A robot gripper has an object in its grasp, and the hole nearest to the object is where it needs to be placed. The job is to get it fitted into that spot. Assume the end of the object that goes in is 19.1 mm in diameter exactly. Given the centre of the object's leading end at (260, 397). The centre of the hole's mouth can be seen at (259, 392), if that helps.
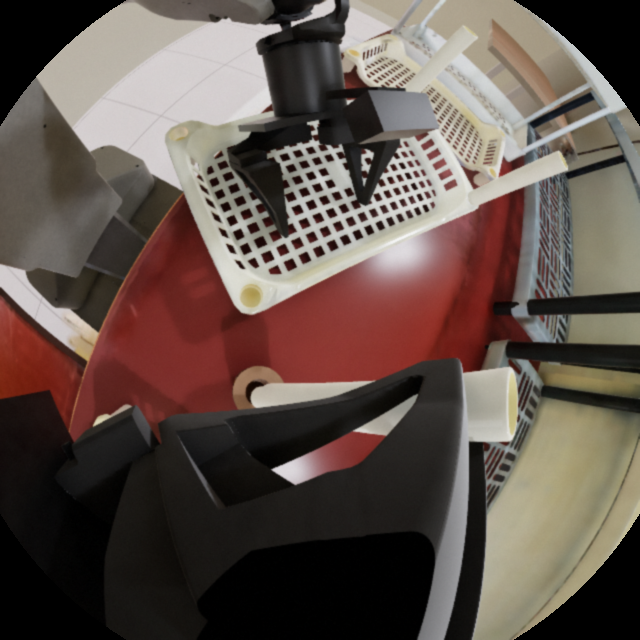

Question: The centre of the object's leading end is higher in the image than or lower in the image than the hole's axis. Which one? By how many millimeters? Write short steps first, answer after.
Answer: Leading end at (260, 397), hole at (259, 392)
Gap along the axis ≈ 18.3 mm
Pushed straight in, it lands at (258, 397)
Its miss has a component of 5.0 px down in the image
Scale that way ≈ 1.37 px/mm
Offset = 5.0 / 1.37 = 3.6 mm
=> 3.6 mm lower
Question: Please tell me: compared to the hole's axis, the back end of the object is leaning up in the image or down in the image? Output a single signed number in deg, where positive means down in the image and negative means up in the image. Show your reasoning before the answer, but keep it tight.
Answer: Leading end at (260, 397)
50 mm back along its center line: (305, 402)
If it were straight, that would be at (271, 398)
The difference has a component of 3.6 px down in the image
At about 2.07 px/mm, that's 3.6 / 2.07 = 1.7 mm
Its back end leans asin(1.7 / 50) = 2° that way, so its leading end points up in the image
=> 2
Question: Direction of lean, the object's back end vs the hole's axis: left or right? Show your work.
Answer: Leading end at (260, 397)
50 mm back along its center line: (305, 402)
If it were straight, that would be at (271, 398)
The difference has a component of 35.1 px right
At about 2.05 px/mm, that's 35.1 / 2.05 = 17.1 mm
Its back end leans asin(17.1 / 50) = 20° that way, so its leading end points left
=> Right
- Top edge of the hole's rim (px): (259, 378)
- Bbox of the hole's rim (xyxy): [245, 378, 273, 406]
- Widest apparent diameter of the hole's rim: 28 px
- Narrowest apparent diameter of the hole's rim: 28 px
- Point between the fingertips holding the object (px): (451, 392)
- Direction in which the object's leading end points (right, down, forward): [-0.63, 0.20, 0.75]
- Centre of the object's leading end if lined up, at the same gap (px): (262, 392)
